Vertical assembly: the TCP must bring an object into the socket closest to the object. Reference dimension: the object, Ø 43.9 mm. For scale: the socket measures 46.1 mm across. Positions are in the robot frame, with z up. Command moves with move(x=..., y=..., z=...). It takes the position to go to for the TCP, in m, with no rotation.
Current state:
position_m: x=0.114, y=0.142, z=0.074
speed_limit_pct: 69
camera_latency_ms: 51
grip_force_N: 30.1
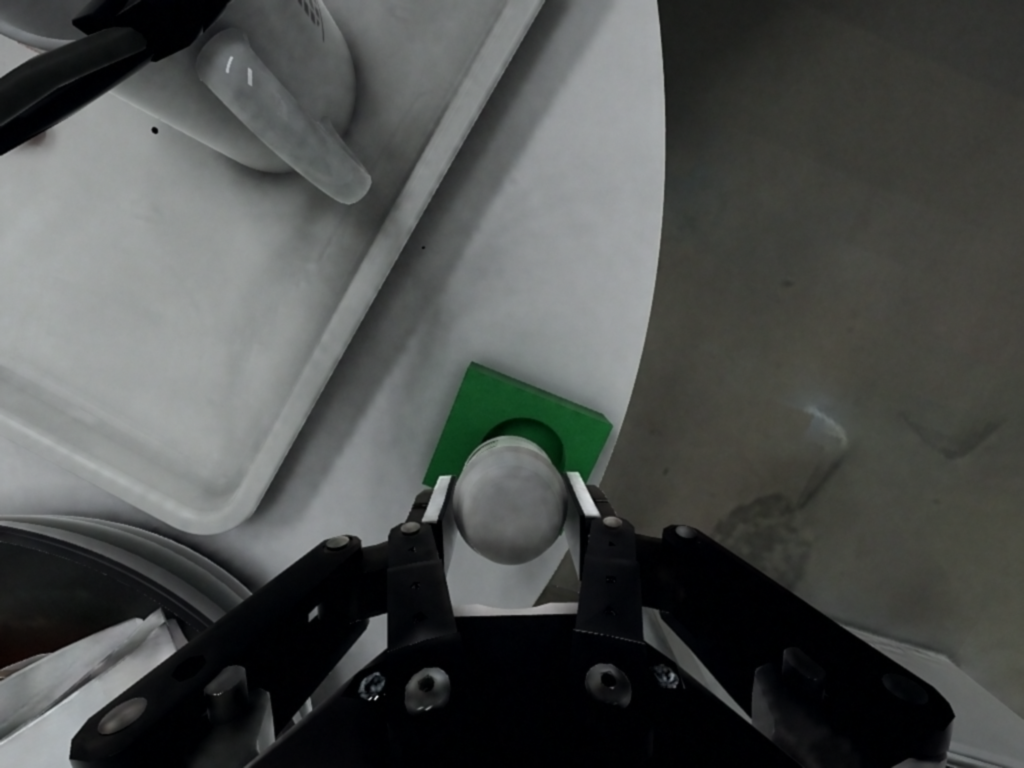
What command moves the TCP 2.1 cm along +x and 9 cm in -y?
move(x=0.135, y=0.052, z=0.074)
